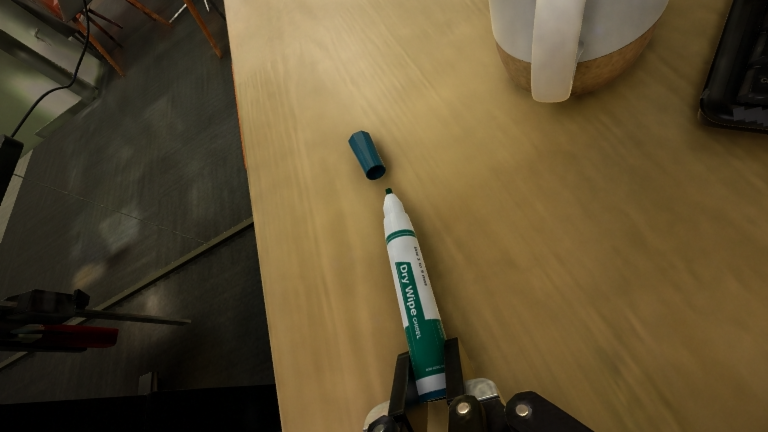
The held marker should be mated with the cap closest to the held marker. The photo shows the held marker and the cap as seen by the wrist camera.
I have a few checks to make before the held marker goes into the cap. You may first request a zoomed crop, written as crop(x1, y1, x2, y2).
crop(330, 140, 430, 240)
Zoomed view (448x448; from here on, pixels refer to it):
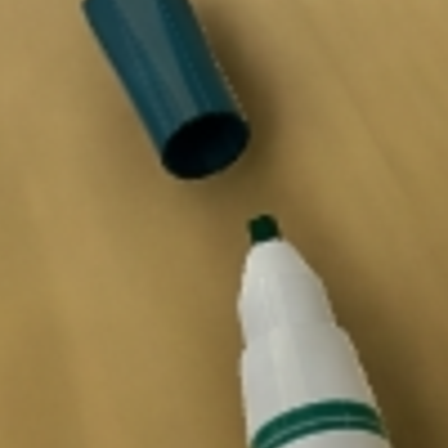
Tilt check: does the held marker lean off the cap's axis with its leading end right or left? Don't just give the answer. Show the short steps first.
Leading end at (262, 216)
30 mm back along its center line: (306, 390)
If it were straight, that would be at (346, 378)
The difference has a component of 41.3 px left
At about 7.57 px/mm, that's 41.3 / 7.57 = 5.5 mm
Its tail end leans asin(5.5 / 30) = 11° that way, so its leading end points right
Final answer: Right
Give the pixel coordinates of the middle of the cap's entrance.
(205, 145)
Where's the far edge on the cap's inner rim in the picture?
(218, 169)
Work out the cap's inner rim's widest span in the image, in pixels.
86 px
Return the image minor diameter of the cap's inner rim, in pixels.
55 px
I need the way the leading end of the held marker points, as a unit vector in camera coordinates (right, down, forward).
[-0.19, -0.81, 0.55]
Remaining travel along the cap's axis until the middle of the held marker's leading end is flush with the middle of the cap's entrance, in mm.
18.2 mm
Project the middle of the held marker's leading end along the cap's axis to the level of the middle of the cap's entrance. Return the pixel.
(217, 128)
